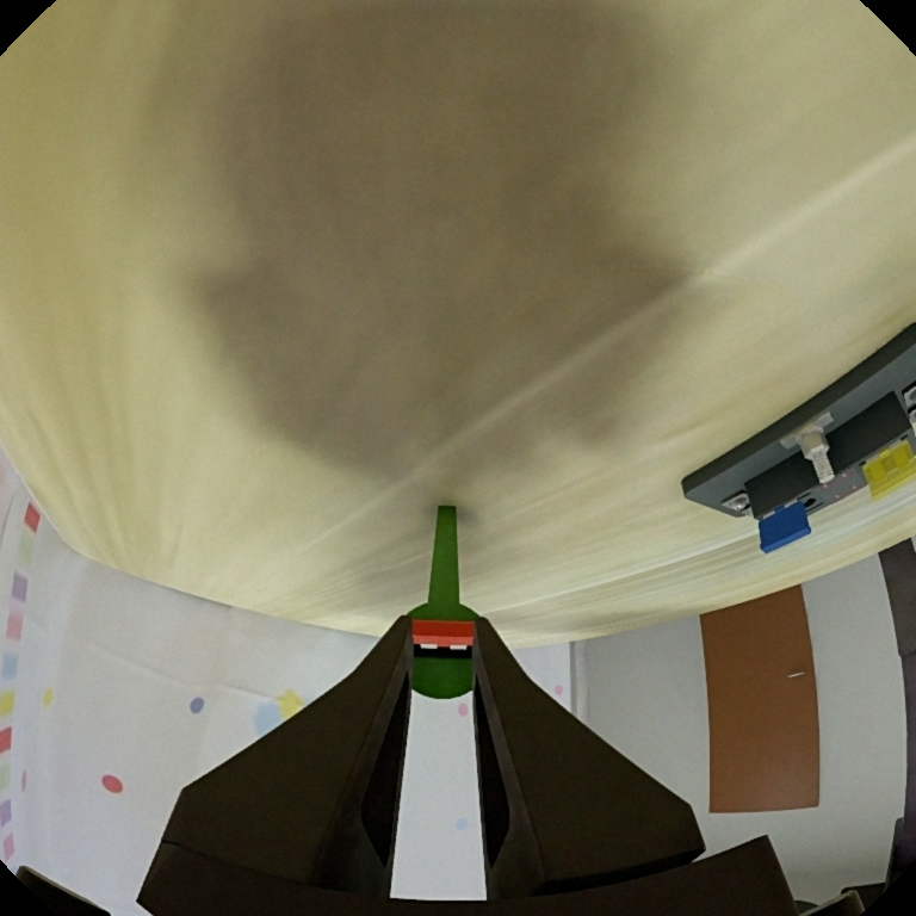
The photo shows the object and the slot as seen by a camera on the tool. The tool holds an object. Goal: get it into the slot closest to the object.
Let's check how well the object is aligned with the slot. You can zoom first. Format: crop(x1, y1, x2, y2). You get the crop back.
crop(380, 610, 510, 740)
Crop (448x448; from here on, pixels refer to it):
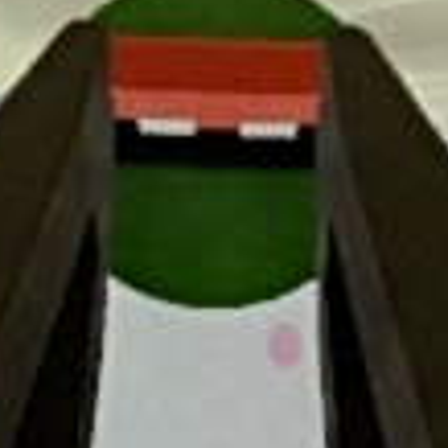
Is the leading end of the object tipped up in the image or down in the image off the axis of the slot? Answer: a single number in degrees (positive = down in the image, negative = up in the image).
10
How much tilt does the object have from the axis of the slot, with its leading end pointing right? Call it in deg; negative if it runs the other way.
1
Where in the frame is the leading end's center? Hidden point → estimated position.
[217, 132]
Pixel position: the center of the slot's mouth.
[213, 136]
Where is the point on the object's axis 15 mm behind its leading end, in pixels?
[216, 82]
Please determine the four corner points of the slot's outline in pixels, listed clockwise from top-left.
[106, 101], [321, 109], [321, 169], [103, 162]
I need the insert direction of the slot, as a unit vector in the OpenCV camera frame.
[-0.03, 0.52, 0.85]
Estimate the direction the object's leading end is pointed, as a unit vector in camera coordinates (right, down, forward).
[-0.02, 0.66, 0.75]
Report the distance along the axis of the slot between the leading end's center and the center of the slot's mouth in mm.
Can't tell exactly when looking along the axis: about 0 to 12 mm. A side view would settle it.
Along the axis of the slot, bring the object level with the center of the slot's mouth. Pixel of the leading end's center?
[217, 139]
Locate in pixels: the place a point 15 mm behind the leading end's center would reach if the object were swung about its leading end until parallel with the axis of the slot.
[217, 114]
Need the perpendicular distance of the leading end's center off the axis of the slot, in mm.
0.5 mm
